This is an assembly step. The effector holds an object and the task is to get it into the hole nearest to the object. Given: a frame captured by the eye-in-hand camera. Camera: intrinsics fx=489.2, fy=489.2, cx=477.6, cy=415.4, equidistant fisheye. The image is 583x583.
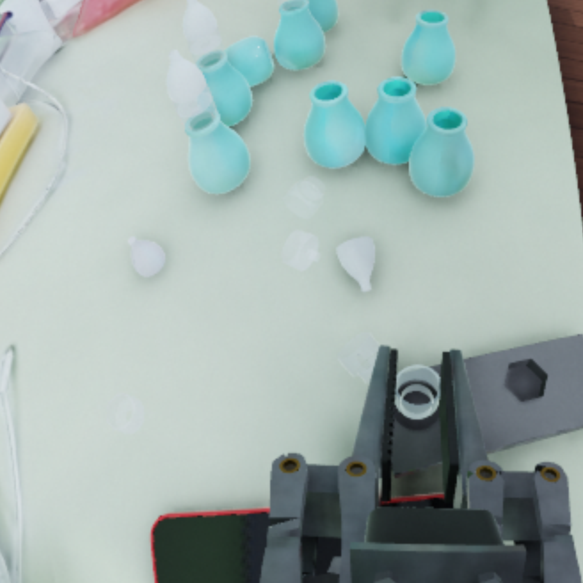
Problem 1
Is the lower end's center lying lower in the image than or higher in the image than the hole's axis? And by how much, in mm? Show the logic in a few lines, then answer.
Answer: Lower end at [416, 405], hole at [416, 405]
Gap along the axis ≈ 2.5 mm
Pushed straight in, it lands at [416, 406]
Its miss has a component of 0.4 px down in the image
Scale that way ≈ 2.18 px/mm
Offset = 0.4 / 2.18 = 0.2 mm
Answer: lower, 0.2 mm
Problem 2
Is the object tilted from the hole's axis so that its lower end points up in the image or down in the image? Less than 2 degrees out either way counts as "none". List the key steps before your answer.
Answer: Lower end at [416, 405]
10 mm back along its center line: [417, 394]
If it were straight, that would be at [416, 399]
The difference has a component of 5.3 px up in the image
At about 2.29 px/mm, that's 5.3 / 2.29 = 2.3 mm
Its top leans asin(2.3 / 10) = 13° that way, so its lower end points down in the image
Answer: down
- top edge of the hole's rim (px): [417, 381]
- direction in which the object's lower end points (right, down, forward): [-0.15, 0.42, 0.89]
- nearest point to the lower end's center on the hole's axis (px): [416, 404]
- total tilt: 13 degrees
